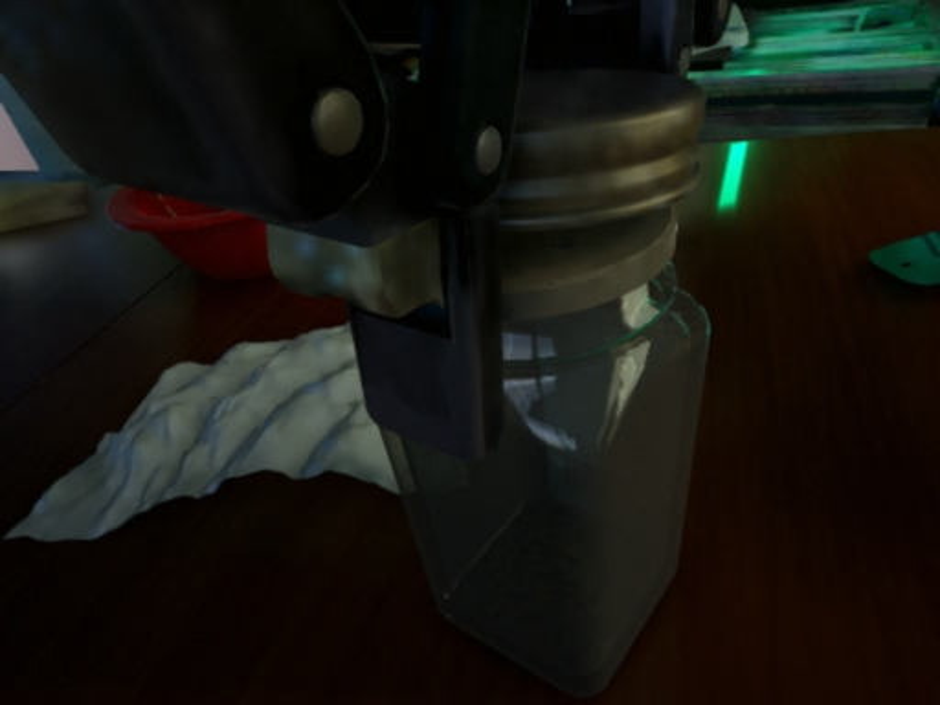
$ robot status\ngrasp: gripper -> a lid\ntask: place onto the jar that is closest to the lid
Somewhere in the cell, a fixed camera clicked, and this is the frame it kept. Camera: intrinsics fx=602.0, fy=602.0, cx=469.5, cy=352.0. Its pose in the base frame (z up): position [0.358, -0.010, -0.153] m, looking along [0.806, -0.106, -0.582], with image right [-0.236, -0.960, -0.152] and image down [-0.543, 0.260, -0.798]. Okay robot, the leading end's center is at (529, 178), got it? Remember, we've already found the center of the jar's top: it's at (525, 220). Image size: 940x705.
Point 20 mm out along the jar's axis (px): (510, 77)
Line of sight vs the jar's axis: 66 degrees
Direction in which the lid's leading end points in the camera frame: [0.07, 0.85, 0.53]
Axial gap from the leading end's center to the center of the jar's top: 4.9 mm
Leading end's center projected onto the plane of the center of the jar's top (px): (532, 209)
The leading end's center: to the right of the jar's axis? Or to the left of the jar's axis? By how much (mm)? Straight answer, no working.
1.2 mm right
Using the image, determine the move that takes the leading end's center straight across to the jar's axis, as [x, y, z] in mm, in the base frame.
[-3.3, 2.2, 0.0]
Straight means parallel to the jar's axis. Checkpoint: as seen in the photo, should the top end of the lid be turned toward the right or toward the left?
left
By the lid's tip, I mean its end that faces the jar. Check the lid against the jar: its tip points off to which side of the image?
Left
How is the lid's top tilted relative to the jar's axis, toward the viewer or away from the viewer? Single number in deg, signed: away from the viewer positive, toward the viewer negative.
+4
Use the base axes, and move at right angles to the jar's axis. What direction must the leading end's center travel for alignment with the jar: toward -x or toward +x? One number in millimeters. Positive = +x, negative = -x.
-3.3
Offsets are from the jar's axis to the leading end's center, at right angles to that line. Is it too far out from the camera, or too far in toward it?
Too far out from the camera, 3.8 mm.
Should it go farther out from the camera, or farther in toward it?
Farther in toward the camera, 3.8 mm.
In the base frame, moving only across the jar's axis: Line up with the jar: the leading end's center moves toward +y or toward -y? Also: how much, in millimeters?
2.2 mm +y
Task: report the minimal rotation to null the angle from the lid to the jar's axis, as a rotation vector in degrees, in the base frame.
[-5, -3, 0]
